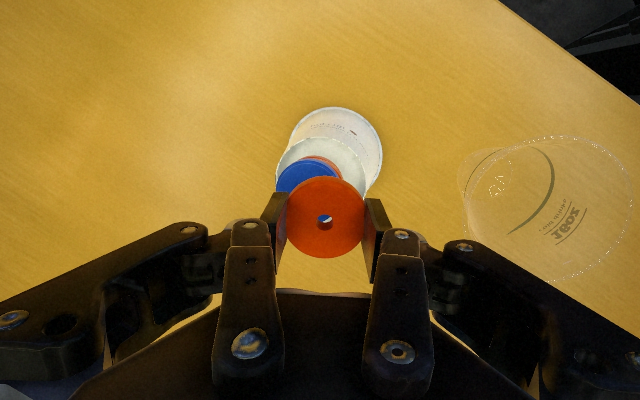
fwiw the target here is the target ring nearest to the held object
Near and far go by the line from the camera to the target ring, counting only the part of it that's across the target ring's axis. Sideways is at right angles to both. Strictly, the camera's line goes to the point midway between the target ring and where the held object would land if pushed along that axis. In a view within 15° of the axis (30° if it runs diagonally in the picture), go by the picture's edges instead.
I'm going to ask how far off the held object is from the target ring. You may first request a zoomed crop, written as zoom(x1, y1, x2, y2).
zoom(280, 120, 460, 300)
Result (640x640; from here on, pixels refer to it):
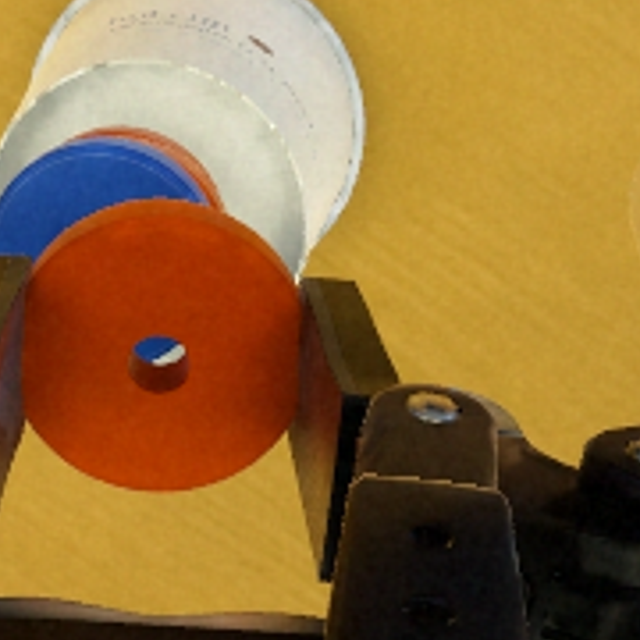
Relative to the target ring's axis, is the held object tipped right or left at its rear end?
Right
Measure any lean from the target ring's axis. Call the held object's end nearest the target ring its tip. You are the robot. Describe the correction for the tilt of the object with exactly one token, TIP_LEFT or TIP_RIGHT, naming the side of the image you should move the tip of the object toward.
TIP_RIGHT
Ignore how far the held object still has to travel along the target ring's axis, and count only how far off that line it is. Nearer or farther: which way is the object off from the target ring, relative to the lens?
Nearer
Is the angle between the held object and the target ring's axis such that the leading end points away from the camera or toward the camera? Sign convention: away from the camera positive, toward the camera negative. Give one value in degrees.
-2
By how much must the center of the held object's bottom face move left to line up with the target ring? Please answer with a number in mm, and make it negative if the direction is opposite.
12.2
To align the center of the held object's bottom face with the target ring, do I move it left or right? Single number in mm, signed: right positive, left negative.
-12.2
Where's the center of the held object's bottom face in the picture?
(160, 333)
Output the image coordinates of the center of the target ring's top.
(98, 263)
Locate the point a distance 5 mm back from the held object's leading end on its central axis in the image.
(159, 348)
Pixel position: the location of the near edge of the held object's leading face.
(222, 208)
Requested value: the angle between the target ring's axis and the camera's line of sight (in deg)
18
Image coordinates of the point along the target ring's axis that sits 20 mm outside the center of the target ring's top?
(75, 301)
